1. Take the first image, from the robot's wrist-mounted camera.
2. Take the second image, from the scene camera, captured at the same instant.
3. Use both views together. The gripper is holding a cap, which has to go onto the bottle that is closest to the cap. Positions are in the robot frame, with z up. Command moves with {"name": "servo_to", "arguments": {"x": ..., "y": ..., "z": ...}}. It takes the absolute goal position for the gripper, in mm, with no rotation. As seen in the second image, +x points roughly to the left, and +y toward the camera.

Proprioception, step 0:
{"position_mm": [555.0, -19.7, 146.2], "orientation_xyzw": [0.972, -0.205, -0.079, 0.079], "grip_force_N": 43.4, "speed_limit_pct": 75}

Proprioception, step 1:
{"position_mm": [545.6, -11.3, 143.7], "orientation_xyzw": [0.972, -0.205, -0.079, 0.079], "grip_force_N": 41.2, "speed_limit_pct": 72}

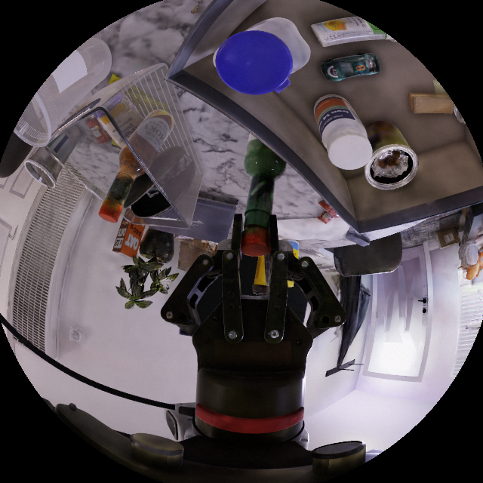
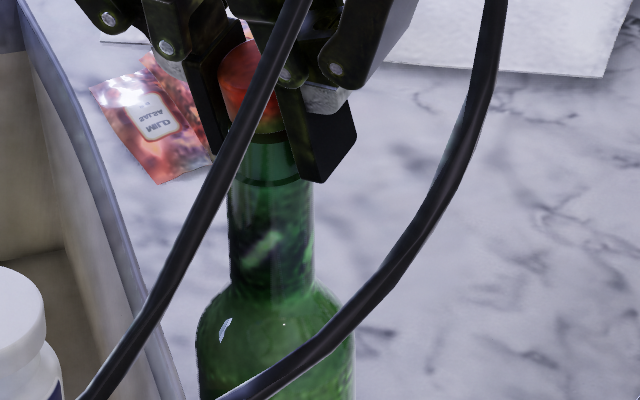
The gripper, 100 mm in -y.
{"name": "servo_to", "arguments": {"x": 545.6, "y": -111.3, "z": 143.7}}
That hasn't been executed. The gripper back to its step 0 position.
{"name": "servo_to", "arguments": {"x": 555.0, "y": -19.7, "z": 146.2}}
